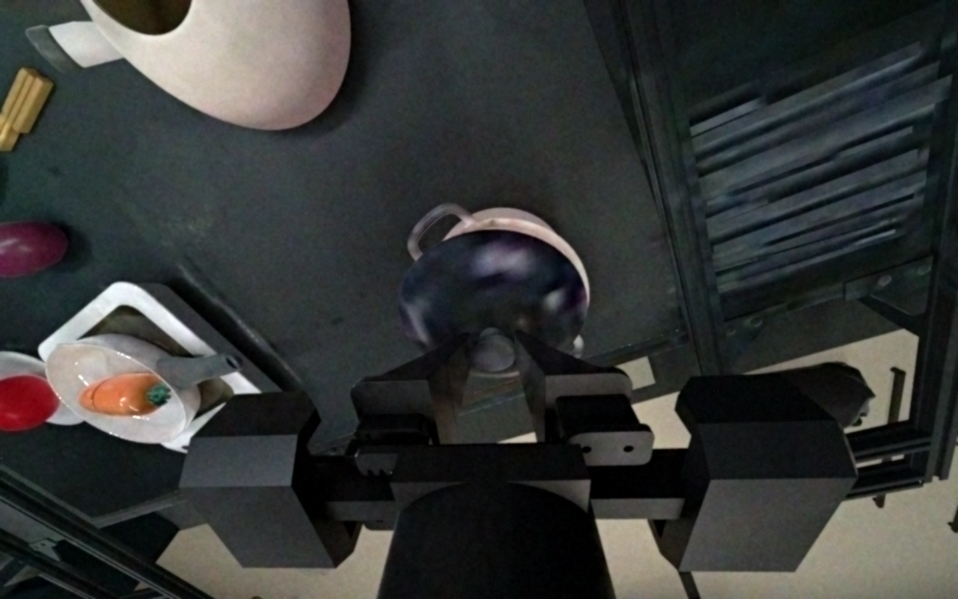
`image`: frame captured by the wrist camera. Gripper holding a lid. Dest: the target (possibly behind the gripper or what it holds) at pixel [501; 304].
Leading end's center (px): (492, 314)
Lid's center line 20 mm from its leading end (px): (492, 337)
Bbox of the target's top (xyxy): [416, 218, 589, 371]
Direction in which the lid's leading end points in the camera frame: [0.02, -0.61, 0.80]
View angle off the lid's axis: 40°
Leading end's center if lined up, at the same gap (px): (501, 313)
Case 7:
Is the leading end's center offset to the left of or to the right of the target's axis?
Left
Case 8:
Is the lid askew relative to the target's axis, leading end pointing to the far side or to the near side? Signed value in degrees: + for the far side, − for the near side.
-10
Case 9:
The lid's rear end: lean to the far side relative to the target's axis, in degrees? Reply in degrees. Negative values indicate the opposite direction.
10
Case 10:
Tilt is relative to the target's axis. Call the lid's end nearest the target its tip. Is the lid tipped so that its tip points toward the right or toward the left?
Its tip points toward the left.
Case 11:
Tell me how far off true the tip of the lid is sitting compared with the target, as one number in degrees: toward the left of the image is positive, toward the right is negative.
2°
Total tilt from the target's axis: 10°
